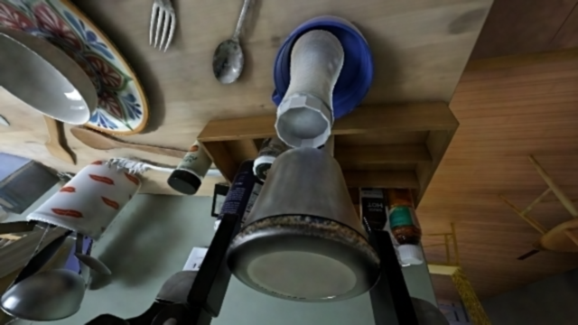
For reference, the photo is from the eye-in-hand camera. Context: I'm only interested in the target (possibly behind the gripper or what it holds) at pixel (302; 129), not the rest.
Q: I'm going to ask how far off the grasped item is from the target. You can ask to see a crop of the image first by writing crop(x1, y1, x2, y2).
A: crop(160, 50, 410, 300)
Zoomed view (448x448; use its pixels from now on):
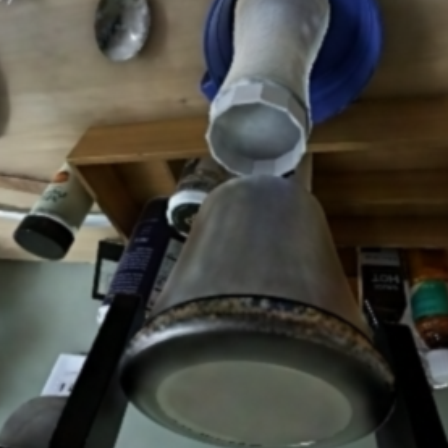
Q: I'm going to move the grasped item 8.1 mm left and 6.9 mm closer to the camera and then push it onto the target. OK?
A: No. Swing the grasped item's rear end 4° left and 11° farther from the camera, pivoting on its leading end. Then make that move, and push it straight on.
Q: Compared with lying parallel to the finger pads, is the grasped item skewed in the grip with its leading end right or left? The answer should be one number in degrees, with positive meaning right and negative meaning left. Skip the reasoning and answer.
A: 0
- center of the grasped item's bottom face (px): (260, 227)
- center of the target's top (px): (255, 143)
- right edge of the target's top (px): (305, 152)
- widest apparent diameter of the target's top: 100 px
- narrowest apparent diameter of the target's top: 79 px
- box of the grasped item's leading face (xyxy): [197, 173, 326, 270]
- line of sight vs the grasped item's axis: 42°
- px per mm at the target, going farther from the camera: 1.8
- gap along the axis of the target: 39.7 mm
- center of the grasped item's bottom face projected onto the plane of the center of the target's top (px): (270, 158)
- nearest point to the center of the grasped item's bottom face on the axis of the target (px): (240, 212)
